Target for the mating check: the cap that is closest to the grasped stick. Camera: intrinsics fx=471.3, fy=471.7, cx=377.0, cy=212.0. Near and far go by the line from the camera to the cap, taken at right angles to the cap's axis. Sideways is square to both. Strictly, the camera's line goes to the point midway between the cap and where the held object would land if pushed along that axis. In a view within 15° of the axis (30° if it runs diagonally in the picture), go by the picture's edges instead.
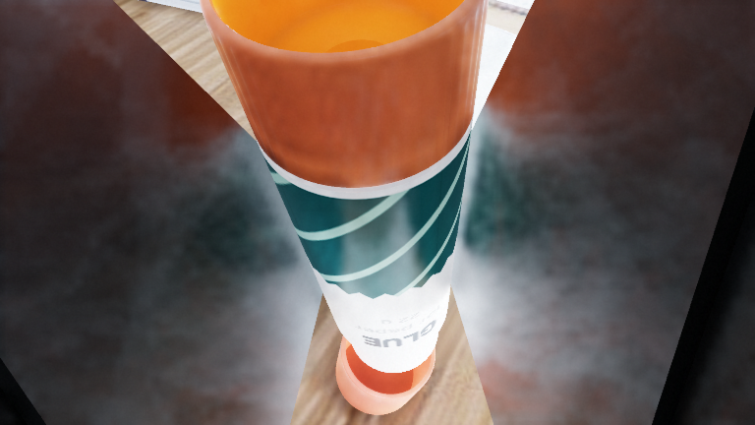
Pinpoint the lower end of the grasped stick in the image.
(393, 327)
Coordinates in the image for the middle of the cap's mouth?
(388, 348)
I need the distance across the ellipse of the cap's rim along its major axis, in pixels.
88 px
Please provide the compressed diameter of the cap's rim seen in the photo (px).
83 px
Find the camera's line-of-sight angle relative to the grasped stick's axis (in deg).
19 degrees
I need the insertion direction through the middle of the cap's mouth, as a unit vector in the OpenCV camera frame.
[-0.14, 0.54, 0.83]
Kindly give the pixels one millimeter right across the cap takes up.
3.6
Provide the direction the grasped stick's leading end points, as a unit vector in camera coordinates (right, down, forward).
[0.08, 0.54, 0.84]
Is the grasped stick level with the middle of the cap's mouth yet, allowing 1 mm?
no
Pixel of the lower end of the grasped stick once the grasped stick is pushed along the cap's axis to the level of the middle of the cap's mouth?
(387, 339)
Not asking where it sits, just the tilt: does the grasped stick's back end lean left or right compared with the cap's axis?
left
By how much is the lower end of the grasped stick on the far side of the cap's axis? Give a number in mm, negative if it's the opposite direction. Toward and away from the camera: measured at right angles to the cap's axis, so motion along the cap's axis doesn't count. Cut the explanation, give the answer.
2
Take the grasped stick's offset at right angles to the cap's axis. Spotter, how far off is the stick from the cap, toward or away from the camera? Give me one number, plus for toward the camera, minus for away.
-2 mm
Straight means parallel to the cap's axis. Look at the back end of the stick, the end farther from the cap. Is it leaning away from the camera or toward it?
Toward it
